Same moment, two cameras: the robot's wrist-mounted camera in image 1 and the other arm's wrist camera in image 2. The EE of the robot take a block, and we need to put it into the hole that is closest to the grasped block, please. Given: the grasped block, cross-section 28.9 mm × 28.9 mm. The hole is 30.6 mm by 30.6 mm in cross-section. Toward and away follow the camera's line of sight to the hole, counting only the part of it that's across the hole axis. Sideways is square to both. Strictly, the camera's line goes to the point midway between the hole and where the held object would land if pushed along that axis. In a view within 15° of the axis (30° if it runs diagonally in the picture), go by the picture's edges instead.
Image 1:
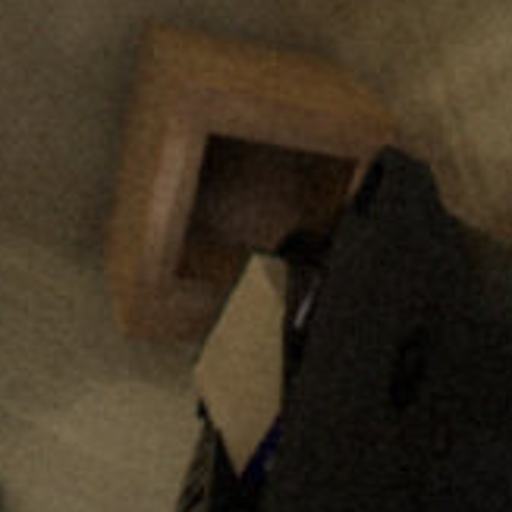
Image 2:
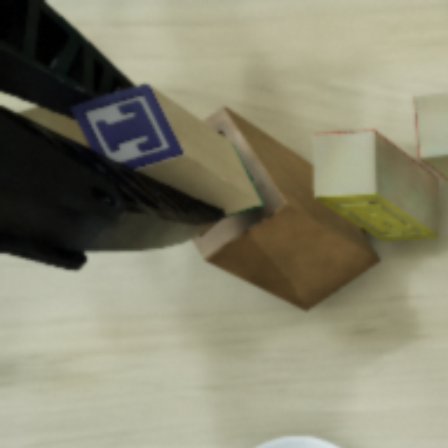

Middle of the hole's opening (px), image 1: (266, 219)
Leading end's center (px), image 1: (283, 321)
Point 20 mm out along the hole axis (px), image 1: (295, 270)
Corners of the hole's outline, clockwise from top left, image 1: (208, 132), (359, 159), (315, 292), (173, 278)
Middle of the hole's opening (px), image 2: (210, 176)
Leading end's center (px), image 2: (214, 184)
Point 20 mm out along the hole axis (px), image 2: (148, 139)
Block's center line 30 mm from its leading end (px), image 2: (126, 129)
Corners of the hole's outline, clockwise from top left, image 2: (164, 167), (221, 129), (256, 185), (200, 223)
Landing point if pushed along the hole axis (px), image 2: (241, 200)
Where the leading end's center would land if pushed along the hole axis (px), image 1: (270, 297)

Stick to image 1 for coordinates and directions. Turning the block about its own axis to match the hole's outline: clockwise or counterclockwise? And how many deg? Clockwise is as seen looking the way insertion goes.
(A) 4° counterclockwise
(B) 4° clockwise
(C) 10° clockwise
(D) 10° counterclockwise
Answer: D

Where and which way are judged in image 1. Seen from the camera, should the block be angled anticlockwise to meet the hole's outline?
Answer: Yes

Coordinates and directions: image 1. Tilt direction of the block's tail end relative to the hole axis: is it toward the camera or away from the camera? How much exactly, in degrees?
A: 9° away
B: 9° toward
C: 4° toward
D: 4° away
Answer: A

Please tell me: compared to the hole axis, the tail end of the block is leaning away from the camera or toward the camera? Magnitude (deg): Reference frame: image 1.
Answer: Away, 9°

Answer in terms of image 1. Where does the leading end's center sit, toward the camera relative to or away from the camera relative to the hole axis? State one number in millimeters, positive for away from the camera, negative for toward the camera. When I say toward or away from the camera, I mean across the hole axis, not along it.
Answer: 17.0
